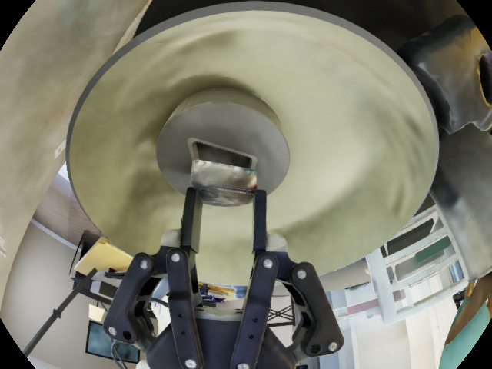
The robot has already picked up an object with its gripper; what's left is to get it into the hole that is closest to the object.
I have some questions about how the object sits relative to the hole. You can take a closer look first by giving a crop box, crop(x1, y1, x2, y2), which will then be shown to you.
crop(160, 100, 280, 220)
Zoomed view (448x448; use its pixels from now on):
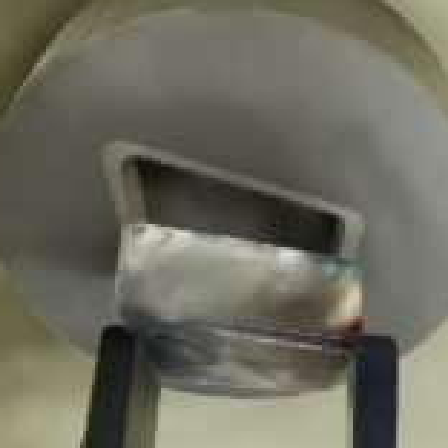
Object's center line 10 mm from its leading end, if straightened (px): x=237, y=317
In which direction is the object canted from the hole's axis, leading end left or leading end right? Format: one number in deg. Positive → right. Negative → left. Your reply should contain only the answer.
-4
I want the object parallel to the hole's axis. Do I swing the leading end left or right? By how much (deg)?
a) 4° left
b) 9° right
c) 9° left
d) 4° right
d
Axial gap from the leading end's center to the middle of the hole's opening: 8 mm
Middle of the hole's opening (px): x=229, y=248
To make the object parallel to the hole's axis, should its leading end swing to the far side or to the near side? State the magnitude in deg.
19° to the far side
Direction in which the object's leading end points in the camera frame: [-0.01, -0.92, 0.40]
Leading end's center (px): x=241, y=277
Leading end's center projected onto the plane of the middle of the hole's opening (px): x=244, y=248
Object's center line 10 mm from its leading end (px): x=239, y=328
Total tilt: 19°
